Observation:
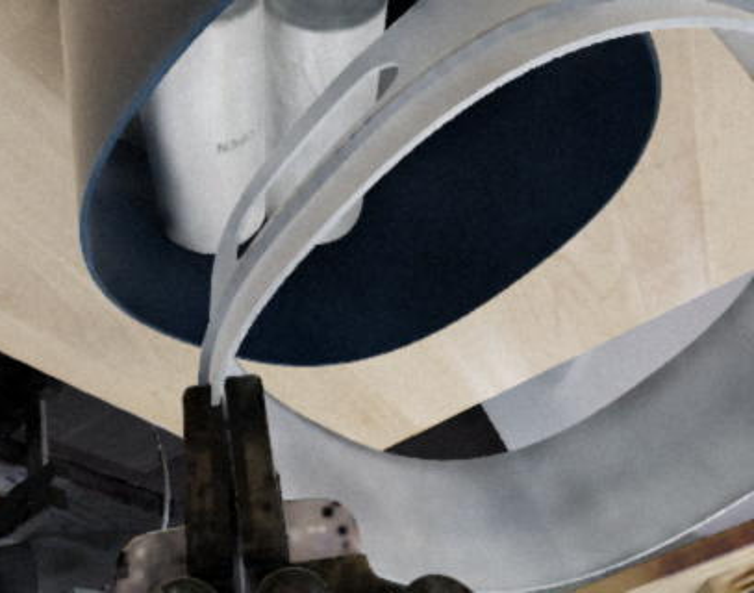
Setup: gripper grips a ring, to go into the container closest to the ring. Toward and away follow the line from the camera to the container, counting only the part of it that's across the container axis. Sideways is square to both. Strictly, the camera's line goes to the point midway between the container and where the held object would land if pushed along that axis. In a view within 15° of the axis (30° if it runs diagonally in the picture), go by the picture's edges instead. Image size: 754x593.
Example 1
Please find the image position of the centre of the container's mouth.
[379, 200]
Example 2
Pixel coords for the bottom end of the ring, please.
[500, 270]
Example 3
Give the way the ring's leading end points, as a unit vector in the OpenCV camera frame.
[-0.11, -0.60, 0.79]
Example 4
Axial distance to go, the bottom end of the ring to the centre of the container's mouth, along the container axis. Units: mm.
23.7 mm
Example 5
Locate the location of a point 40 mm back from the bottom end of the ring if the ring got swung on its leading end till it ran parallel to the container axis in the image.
[585, 417]
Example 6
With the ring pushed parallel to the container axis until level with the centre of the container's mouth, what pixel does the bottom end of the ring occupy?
[460, 201]
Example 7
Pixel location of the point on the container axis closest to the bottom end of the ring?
[414, 273]
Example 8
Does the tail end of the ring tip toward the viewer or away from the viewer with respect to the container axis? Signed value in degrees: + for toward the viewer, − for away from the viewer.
17
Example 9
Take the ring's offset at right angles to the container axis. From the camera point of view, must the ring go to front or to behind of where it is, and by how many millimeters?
To front, 15.5 mm
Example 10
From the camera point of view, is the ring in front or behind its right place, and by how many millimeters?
Behind, 15.5 mm
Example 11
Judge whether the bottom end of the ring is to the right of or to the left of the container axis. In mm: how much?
right, 17.2 mm
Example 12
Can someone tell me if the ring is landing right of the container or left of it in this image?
It's landing right of it.
